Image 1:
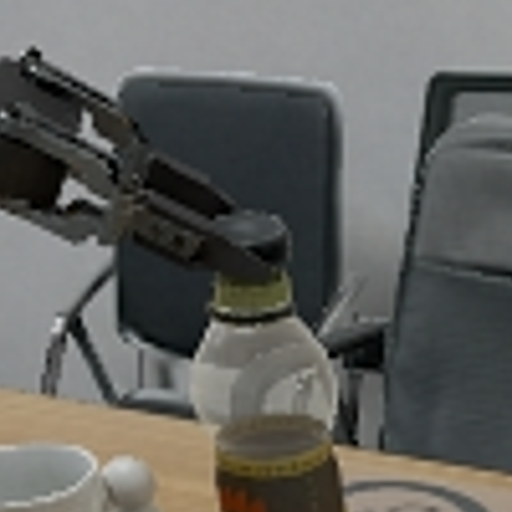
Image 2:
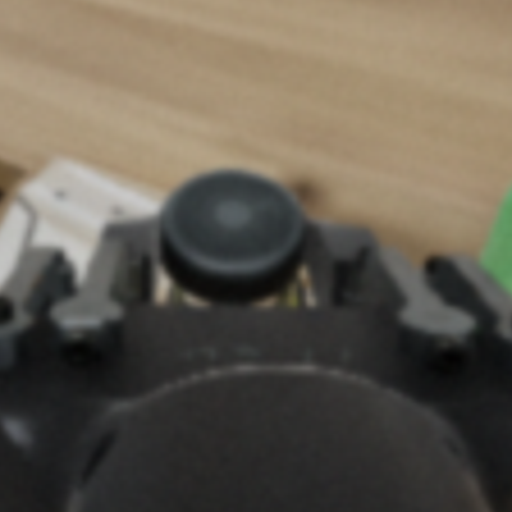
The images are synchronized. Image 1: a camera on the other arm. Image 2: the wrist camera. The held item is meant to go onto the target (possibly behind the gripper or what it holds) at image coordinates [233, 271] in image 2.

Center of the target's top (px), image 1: (250, 277)
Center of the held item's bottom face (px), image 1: (247, 255)
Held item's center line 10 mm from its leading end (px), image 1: (244, 233)
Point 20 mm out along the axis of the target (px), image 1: (244, 232)
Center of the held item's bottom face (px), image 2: (231, 247)
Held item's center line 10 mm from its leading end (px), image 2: (232, 223)
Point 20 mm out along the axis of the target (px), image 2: (226, 223)
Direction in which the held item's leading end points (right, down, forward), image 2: [0.00, 0.73, 0.68]
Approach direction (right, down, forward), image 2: [0.12, 0.73, 0.68]
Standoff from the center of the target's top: 10.1 mm
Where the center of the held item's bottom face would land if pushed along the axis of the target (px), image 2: (234, 271)
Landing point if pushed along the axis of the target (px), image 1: (251, 277)

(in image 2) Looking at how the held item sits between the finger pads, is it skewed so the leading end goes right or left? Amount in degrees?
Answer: 0°

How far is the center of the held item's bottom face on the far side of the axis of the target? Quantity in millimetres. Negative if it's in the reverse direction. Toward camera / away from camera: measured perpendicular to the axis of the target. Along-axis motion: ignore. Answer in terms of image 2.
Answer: 0.1

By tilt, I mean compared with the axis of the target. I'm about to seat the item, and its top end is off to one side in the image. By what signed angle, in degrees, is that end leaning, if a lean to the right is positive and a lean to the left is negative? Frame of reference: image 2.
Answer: 7°

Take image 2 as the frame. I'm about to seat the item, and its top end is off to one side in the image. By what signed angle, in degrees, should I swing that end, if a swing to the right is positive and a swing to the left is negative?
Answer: -7°

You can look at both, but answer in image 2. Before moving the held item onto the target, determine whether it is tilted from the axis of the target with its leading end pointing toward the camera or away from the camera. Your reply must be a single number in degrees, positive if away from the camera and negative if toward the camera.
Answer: 1

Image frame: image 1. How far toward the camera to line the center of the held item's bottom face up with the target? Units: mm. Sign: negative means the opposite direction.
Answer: -0.3
